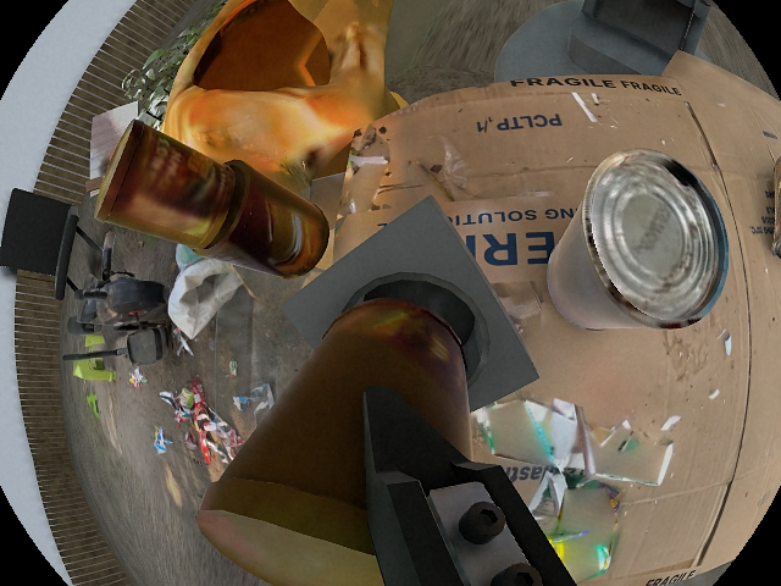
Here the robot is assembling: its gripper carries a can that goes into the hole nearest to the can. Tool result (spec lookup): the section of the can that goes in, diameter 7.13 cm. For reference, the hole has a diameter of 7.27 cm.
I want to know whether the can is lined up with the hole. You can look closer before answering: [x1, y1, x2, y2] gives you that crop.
[160, 116, 630, 586]
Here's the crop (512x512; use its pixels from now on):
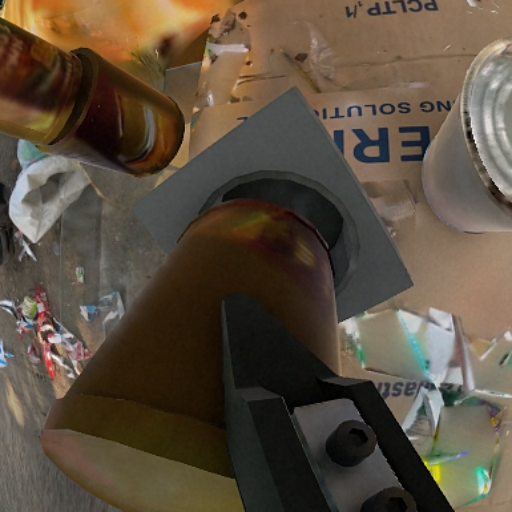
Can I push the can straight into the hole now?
Not yet. Shift the can 7 mm right and 6 mm closer to the camera. Then slide it straight in.
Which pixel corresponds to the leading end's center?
[254, 270]
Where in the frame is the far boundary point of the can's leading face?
[241, 325]
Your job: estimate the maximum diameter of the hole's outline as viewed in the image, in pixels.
152 px
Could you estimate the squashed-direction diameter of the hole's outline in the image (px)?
130 px
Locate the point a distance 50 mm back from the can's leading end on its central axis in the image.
[232, 348]
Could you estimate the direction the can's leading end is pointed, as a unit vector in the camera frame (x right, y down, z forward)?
[0.15, -0.32, 0.94]
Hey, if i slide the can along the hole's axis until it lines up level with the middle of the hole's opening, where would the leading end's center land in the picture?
[257, 258]
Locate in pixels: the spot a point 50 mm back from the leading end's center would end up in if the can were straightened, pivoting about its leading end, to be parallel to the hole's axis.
[230, 350]
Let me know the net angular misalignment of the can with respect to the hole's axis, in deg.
1°
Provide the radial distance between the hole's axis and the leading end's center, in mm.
9 mm
